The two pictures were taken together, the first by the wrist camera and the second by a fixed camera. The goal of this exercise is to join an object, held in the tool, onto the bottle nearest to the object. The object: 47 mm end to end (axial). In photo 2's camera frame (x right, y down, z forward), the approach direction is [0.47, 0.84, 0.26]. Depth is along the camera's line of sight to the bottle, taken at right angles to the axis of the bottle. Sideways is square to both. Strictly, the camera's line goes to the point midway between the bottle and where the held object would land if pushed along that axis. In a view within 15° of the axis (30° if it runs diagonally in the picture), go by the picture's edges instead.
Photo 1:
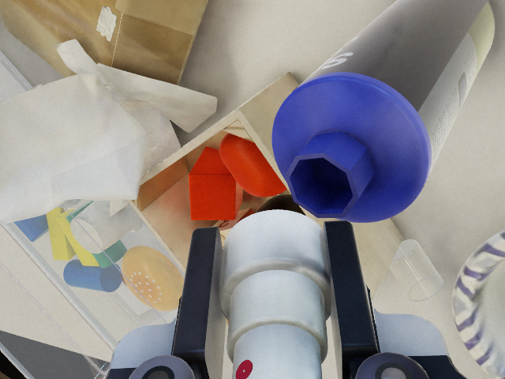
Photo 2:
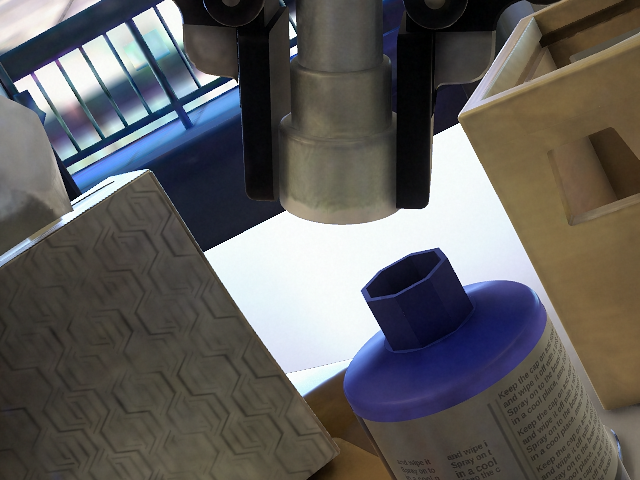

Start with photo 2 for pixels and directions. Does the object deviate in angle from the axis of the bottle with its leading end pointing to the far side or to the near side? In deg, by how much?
far side, 12 degrees

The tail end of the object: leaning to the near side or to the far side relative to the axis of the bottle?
near side

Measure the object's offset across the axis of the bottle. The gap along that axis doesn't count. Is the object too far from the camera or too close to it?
Too close to the camera, by 5.4 mm.

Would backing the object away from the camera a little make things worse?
No
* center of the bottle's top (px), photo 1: [320, 187]
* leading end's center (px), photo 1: [276, 251]
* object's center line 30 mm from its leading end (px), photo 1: [278, 349]
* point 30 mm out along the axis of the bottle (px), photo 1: [271, 249]
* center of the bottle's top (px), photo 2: [403, 273]
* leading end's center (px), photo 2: [342, 199]
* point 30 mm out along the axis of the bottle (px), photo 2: [342, 160]
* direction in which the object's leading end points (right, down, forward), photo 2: [0.01, 0.90, 0.43]
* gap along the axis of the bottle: 23.4 mm
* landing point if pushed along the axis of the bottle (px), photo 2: [391, 288]
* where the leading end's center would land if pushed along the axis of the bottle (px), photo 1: [313, 203]

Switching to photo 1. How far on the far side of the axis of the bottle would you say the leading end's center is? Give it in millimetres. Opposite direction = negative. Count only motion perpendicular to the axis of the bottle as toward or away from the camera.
6.5

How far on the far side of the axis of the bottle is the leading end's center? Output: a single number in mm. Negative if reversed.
6.5

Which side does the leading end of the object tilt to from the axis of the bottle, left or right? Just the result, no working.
left

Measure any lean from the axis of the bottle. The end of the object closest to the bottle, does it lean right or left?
It leans left.
